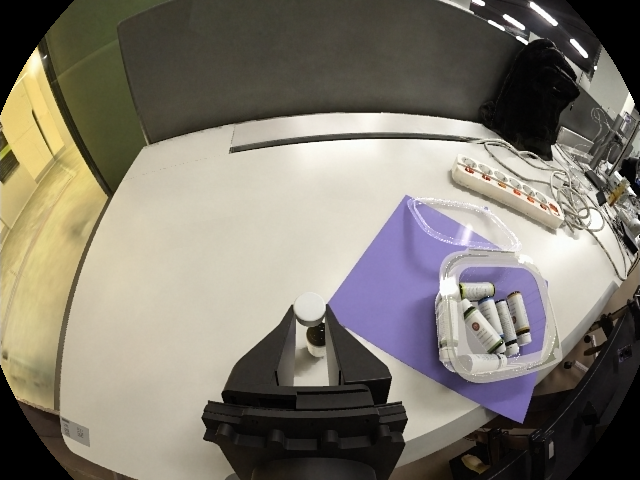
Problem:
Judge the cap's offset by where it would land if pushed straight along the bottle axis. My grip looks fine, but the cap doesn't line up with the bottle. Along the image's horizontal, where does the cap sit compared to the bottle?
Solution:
To the left of it.

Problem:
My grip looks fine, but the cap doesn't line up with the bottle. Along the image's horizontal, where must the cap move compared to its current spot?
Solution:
To the right of it.

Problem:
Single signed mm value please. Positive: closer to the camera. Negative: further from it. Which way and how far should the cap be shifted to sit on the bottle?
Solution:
2.3

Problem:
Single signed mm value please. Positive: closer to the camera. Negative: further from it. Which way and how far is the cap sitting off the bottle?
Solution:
-2.3
